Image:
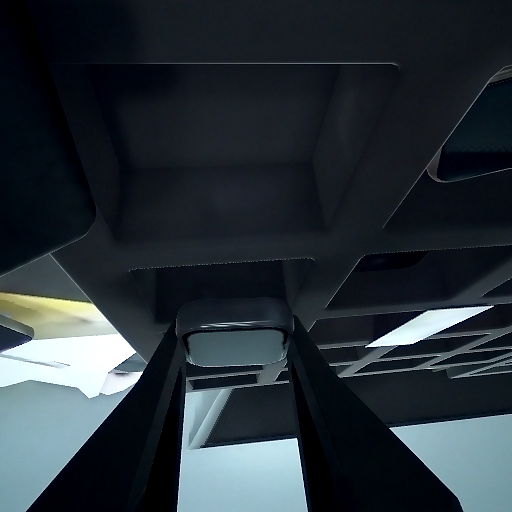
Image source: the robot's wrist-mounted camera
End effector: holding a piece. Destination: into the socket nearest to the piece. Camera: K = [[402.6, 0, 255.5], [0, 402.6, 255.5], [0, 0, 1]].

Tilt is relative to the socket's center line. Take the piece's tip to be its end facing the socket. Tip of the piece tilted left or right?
Right
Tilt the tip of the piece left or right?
Left
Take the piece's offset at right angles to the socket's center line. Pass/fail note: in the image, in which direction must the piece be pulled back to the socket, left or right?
Left
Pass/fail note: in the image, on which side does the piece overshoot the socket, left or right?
Right
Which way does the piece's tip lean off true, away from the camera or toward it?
Away
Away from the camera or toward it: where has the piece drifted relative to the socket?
Toward it
